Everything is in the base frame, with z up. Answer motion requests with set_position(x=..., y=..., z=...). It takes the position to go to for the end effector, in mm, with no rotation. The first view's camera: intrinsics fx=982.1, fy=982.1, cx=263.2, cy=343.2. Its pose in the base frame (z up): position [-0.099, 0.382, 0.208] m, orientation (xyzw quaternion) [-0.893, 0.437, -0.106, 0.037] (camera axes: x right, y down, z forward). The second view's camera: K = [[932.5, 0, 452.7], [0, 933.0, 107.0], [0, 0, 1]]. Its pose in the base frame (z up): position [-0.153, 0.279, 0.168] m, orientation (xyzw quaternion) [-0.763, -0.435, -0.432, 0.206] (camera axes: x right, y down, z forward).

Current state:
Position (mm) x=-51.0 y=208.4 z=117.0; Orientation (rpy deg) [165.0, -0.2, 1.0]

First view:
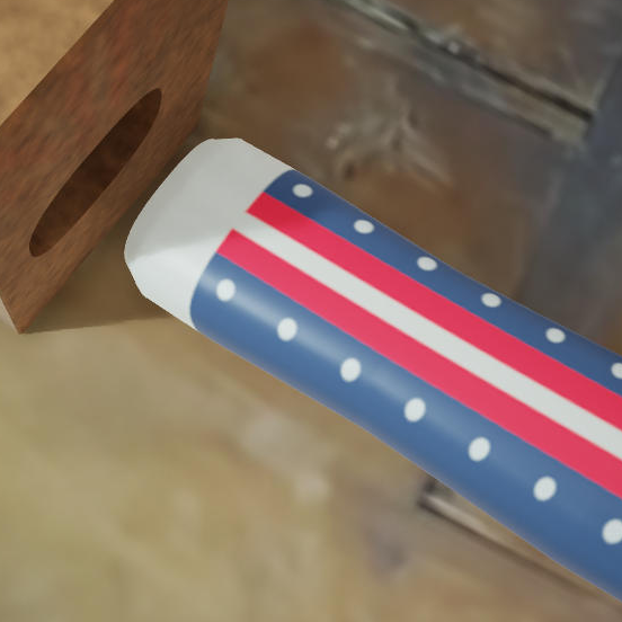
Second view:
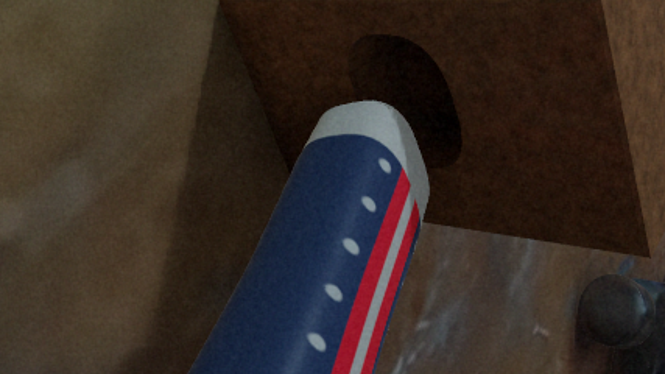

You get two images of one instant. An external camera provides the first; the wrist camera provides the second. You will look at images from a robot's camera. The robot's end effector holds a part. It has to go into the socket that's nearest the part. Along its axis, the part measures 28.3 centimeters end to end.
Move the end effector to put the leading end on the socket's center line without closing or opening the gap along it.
set_position(x=-54.7, y=208.4, z=116.7)
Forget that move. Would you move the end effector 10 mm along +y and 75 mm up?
set_position(x=-51.0, y=218.4, z=192.0)
